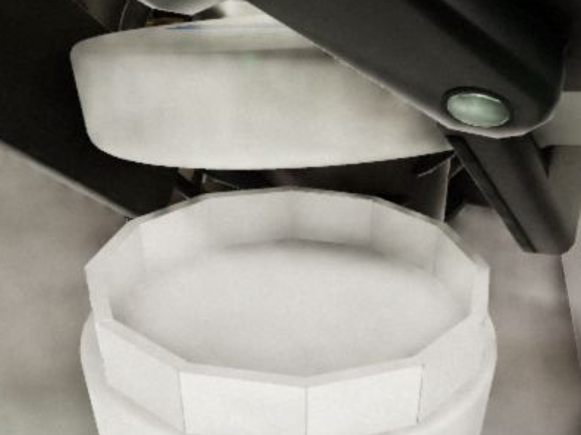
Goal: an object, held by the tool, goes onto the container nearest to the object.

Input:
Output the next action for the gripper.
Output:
Swing the object's top 7° to the right and 9° nearer to the camera, pivoting on its leading end. Move the object 4 mm to the left and 10 mm nearer to the camera. Then push it straight on.
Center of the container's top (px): (296, 265)
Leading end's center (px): (328, 117)
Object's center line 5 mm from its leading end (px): (324, 80)
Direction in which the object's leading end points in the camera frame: [0.05, 0.89, 0.46]
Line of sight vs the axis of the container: 61°
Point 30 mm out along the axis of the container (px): (295, 50)
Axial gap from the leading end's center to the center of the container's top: 19 mm
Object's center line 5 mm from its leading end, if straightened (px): (329, 81)
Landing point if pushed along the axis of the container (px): (326, 234)
